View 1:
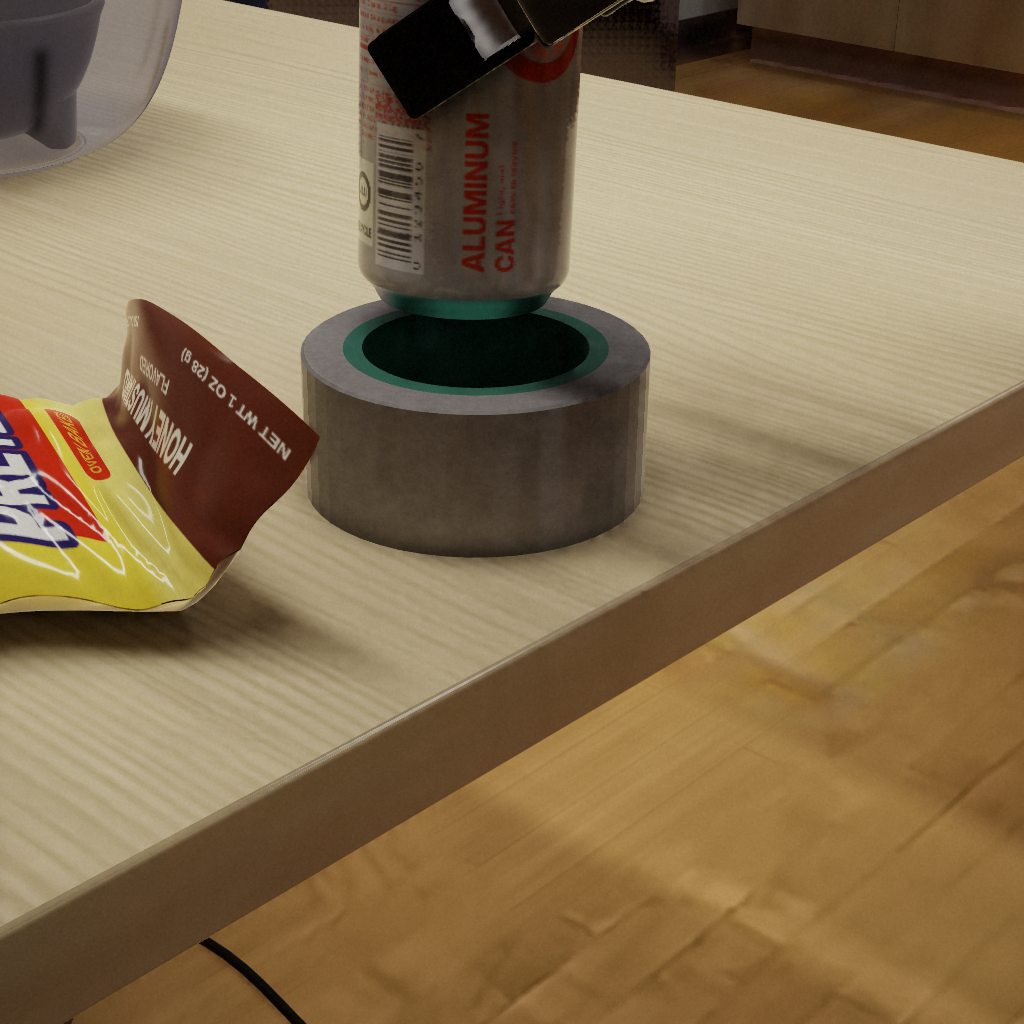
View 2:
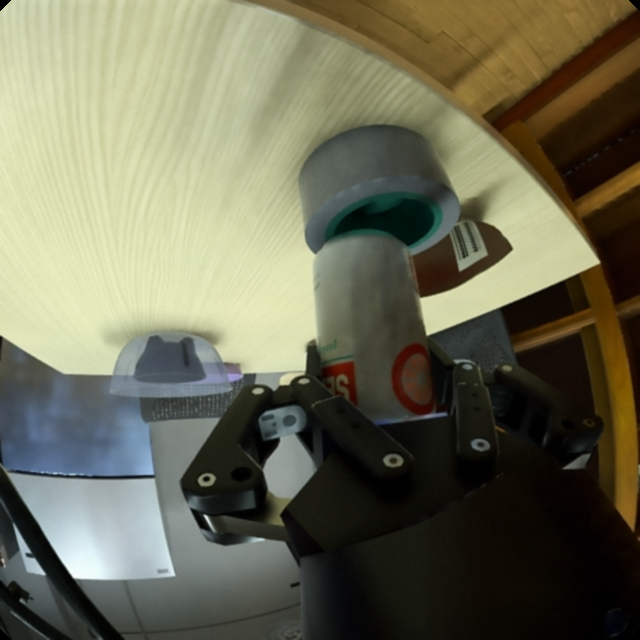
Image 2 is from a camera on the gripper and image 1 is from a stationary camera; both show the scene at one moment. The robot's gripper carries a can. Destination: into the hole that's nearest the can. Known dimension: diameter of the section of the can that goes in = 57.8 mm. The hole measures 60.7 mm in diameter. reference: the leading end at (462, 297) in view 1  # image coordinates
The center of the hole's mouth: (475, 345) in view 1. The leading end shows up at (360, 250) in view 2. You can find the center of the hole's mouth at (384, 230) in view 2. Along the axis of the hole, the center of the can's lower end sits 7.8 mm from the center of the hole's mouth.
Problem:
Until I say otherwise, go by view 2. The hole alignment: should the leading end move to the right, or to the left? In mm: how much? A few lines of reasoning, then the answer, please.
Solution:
Leading end at (360, 250), hole at (384, 230)
Gap along the axis ≈ 7.8 mm
Pushed straight in, it lands at (357, 239)
Its miss has a component of 28.5 px to the left
Scale that way ≈ 1.69 px/mm
Offset = 28.5 / 1.69 = 16.9 mm
=> right, 16.9 mm
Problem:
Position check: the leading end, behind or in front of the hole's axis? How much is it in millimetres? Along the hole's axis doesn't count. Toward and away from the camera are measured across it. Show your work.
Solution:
View 2: leading end at (360, 250), hole at (384, 230)
View 1: leading end at (462, 297), hole at (475, 345)
Let g be the gap along the axis, d the offset away from view 2's camera, and s the offset to the right in view 2
s ≈ -16.9 mm
In view 2 it looks 7.9 mm out along the axis: 0.86 g + 0.5 d + 0.03 s = 7.9
In view 1 it looks -3.7 mm across the axis (right is positive): -1.0 d + 0.02 s = -3.7
Solving: g = 7.8 mm, d = 3.4 mm
=> behind, 3.4 mm
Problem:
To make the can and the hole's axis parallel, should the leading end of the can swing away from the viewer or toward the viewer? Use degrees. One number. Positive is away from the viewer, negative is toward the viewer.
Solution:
-2
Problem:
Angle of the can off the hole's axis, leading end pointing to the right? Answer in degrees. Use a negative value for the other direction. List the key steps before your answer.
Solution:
Leading end at (360, 250)
50 mm back along its center line: (370, 333)
If it were straight, that would be at (376, 333)
The difference has a component of 5.7 px to the left
At about 1.87 px/mm, that's 5.7 / 1.87 = 3.0 mm
Its back end leans asin(3.0 / 50) = 3° that way, so its leading end points to the right
=> 3
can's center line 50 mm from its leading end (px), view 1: (468, 113)
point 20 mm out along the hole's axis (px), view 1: (476, 273)
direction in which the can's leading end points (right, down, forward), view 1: [-0.04, 0.93, 0.38]
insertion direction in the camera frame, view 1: [-0.01, 0.90, 0.43]
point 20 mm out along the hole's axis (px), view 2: (392, 260)
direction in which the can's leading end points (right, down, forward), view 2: [-0.06, -0.95, 0.30]
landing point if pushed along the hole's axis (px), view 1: (462, 324)
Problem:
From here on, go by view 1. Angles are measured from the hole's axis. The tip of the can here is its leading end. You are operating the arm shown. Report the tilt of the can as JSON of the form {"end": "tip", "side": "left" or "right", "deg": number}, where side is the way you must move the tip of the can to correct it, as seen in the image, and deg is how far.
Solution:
{"end": "tip", "side": "right", "deg": 2}
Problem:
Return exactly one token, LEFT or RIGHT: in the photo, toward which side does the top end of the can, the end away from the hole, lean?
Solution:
RIGHT
